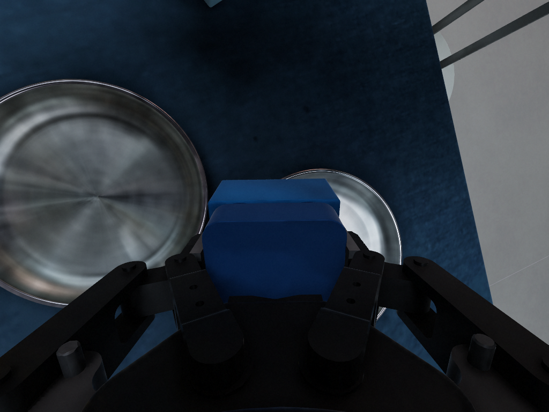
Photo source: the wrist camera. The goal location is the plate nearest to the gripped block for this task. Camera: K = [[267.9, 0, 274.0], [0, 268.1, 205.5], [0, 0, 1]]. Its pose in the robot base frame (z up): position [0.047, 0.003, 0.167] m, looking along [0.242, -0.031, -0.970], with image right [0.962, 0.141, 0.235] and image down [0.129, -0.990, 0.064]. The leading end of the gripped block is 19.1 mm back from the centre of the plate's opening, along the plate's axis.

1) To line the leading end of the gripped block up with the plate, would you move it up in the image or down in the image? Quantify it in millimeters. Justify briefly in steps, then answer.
Leading end at (274, 226), plate at (322, 263)
Gap along the axis ≈ 19.1 mm
Pushed straight in, it lands at (268, 222)
Its miss has a component of 43.0 px up in the image
Scale that way ≈ 1.37 px/mm
Offset = 43.0 / 1.37 = 31.4 mm
Answer: 31.4 mm down

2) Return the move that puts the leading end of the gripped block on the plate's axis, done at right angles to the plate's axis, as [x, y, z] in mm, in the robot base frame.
[45.0, -25.1, 0.0]

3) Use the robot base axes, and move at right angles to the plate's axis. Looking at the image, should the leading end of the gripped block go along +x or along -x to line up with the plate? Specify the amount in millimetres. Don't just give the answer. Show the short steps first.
Move right ≈ 40.9 mm, along [0.99, 0.15, 0.00]
Move down in the image ≈ 31.4 mm, along [0.15, -0.99, 0.00]
x: 40.9 × 0.99 + 31.4 × 0.15 = 45.2 mm
Answer: 45.2 mm +x

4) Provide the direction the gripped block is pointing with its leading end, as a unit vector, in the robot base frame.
[0.17, 0.34, -0.93]

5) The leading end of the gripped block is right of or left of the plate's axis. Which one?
left

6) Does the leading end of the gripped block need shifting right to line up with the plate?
yes

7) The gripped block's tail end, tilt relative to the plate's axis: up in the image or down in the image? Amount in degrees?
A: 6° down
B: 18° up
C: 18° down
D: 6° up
C

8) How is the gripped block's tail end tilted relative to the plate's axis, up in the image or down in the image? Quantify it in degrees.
18° down

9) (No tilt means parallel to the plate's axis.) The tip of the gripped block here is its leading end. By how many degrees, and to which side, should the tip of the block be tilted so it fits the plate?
13° to the left

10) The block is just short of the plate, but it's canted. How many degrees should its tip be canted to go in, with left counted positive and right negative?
+13°

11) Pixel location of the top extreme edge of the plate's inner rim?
(323, 172)

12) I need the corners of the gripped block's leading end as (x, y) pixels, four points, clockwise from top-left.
(220, 179), (326, 178), (321, 267), (229, 269)

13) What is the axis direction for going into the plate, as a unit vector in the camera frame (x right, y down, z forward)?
[-0.24, -0.06, 0.97]

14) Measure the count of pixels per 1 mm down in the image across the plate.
1.3

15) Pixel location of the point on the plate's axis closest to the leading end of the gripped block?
(333, 270)
